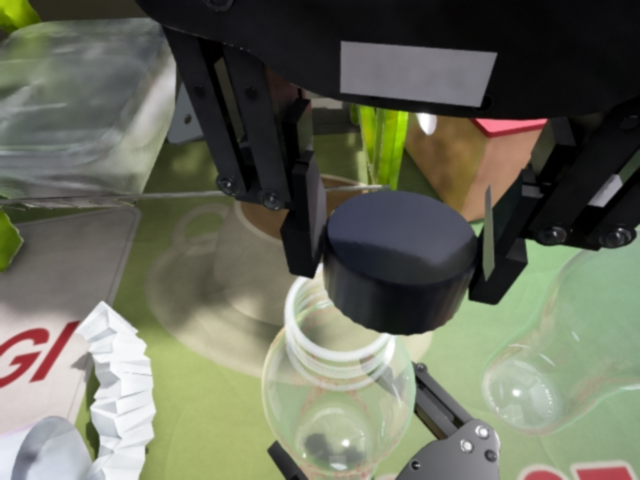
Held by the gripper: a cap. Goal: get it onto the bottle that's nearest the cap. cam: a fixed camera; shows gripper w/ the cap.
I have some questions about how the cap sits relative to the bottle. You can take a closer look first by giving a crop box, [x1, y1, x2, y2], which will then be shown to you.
[170, 70, 550, 450]
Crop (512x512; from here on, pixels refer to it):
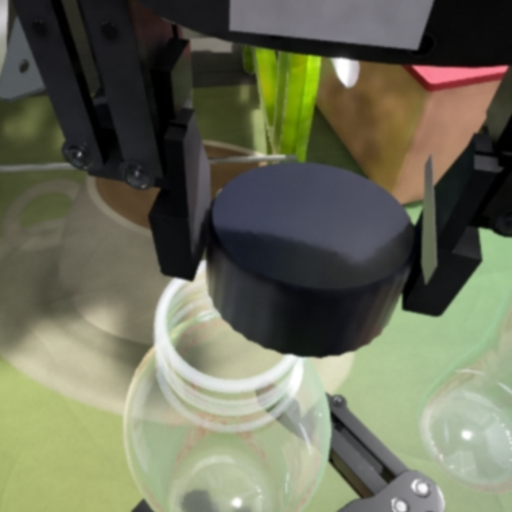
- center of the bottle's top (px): [230, 315]
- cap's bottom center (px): [298, 279]
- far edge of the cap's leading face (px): [301, 221]
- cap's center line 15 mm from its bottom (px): [308, 226]
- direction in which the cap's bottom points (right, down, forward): [-0.01, 0.76, 0.65]
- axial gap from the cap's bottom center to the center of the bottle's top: 5.3 mm
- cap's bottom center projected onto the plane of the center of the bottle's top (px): [295, 292]
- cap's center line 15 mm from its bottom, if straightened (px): [307, 235]

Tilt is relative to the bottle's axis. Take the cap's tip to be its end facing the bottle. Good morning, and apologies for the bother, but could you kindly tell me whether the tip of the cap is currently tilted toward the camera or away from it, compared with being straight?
Toward

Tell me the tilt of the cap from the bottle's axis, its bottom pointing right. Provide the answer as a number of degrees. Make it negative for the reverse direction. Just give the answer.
0

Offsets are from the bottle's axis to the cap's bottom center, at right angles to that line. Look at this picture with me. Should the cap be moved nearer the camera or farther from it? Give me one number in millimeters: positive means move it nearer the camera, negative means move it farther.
+8.2 mm

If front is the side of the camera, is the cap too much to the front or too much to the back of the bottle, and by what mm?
Too much to the back, 8.2 mm.
